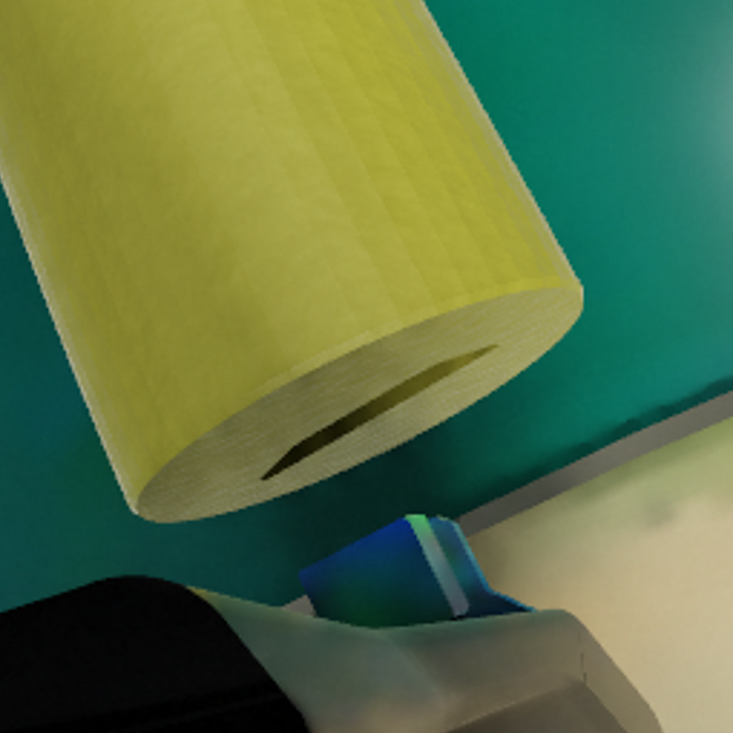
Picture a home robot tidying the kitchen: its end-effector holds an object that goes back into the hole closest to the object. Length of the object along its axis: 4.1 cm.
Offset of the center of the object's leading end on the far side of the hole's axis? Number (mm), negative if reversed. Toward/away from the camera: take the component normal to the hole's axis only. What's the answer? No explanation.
-6.8

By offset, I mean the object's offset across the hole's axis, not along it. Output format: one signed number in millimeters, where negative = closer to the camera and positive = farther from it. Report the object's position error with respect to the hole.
-6.8

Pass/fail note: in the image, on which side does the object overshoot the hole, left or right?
Left

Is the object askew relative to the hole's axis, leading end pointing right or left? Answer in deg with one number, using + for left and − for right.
0.0

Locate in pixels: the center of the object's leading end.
(362, 541)

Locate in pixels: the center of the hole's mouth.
(364, 414)

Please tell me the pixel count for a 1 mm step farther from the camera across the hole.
2.8

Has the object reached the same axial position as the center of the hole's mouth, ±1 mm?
No

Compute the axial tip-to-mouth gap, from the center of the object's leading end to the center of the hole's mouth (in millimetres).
9.3 mm

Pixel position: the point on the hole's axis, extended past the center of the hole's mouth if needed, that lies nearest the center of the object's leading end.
(419, 526)

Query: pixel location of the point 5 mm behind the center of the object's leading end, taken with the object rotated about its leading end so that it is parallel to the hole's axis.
(394, 608)

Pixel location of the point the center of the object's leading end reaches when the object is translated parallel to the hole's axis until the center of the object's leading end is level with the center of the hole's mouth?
(304, 420)
